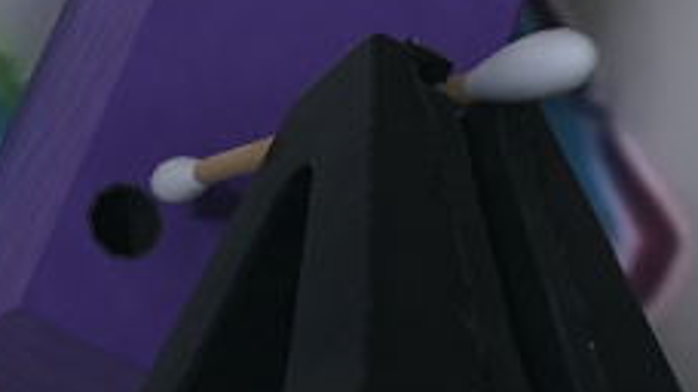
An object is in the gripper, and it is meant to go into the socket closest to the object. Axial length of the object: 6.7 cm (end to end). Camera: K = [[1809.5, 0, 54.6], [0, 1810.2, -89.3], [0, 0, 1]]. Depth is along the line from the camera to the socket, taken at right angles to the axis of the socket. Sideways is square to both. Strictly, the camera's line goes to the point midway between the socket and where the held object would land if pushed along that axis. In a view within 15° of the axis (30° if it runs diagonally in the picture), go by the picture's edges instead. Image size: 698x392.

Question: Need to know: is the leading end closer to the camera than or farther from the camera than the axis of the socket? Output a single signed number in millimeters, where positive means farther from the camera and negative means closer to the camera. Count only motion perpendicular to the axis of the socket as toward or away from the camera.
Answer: +2.1

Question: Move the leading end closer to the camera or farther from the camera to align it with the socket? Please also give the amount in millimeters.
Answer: Closer, 2.1 mm

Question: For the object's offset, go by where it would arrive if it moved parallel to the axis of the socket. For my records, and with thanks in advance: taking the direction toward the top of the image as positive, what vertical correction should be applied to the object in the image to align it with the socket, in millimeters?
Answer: -1.2 mm

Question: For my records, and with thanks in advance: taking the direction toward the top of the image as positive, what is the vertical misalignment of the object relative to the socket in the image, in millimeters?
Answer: +1.2 mm
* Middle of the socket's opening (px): (124, 221)
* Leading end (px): (163, 185)
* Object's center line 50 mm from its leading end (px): (440, 100)
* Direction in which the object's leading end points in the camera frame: [-0.32, 0.25, 0.91]
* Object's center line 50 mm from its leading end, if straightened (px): (415, 43)
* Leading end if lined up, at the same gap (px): (151, 207)
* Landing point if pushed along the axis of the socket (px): (136, 200)
